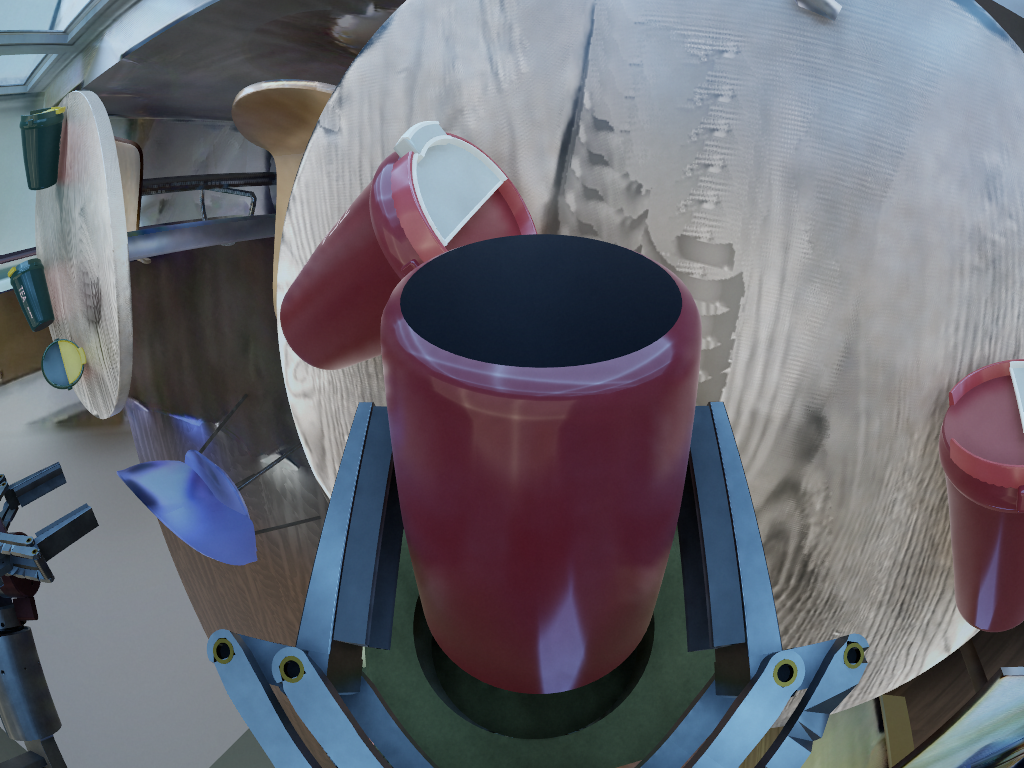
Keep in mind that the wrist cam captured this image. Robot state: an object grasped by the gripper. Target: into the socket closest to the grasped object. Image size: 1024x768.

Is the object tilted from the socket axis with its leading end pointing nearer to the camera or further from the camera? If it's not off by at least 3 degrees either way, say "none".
Nearer

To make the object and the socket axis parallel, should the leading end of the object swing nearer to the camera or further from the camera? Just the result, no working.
Further

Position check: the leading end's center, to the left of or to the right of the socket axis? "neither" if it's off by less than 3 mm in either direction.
neither

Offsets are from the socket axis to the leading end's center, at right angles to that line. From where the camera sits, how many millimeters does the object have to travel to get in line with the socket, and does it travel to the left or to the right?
2.0 mm, to the left

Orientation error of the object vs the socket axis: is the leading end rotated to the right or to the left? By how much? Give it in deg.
1 degree left

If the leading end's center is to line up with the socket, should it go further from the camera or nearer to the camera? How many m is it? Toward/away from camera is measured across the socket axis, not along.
0.0124 m nearer

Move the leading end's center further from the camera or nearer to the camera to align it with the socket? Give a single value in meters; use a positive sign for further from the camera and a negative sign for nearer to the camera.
-0.0124

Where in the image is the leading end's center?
(538, 581)

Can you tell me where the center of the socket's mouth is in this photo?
(533, 620)

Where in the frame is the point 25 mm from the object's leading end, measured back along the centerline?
(539, 545)

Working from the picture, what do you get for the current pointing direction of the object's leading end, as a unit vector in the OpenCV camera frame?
[0.04, 0.78, 0.63]

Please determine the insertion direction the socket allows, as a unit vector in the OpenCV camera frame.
[0.05, 0.69, 0.72]

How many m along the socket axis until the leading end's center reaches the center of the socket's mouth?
Hard to tell from nearly end-on: probably 0.0040 to 0.0230 m. A side view would help.

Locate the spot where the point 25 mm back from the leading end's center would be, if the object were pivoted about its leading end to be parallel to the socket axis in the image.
(538, 554)

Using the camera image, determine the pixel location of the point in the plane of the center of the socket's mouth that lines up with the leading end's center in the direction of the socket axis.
(538, 588)
